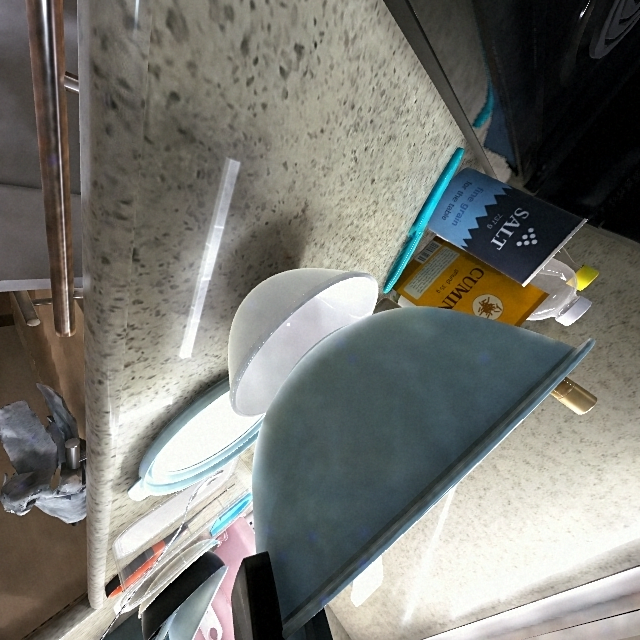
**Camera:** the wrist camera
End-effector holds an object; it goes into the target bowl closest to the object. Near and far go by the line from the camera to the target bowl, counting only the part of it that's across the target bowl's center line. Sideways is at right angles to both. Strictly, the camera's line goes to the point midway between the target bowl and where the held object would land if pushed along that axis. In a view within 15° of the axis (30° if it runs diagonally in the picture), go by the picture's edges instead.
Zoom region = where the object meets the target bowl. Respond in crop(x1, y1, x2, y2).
crop(150, 160, 490, 500)
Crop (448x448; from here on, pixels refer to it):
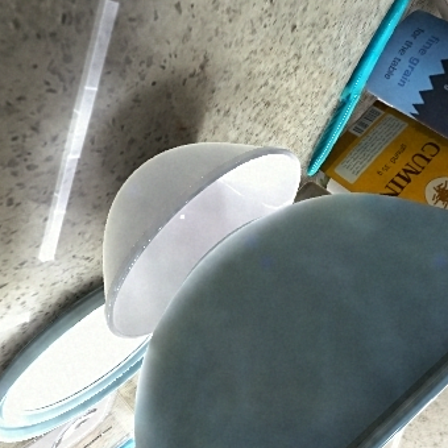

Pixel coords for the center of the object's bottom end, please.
[243, 276]

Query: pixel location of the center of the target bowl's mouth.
[214, 251]

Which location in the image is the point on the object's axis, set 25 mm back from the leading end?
[275, 314]

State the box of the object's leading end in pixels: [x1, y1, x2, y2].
[170, 209, 305, 333]

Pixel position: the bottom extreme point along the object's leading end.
[180, 332]

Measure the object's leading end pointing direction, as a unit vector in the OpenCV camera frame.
[-0.57, -0.60, 0.57]

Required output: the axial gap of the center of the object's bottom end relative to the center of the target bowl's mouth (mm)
22

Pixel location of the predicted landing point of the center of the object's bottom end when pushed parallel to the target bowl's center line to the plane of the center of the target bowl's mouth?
[213, 247]

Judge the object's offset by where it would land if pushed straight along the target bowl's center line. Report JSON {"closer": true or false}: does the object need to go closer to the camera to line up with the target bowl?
{"closer": false}

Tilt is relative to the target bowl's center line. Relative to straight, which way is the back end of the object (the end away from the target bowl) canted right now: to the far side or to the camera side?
Camera side

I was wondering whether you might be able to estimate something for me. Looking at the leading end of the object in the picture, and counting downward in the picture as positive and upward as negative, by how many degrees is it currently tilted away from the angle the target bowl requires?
-4°

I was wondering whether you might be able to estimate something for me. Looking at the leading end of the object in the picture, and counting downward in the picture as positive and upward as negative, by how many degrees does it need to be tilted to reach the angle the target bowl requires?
+4°

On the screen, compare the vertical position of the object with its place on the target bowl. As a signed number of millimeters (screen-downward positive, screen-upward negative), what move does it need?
+1 mm
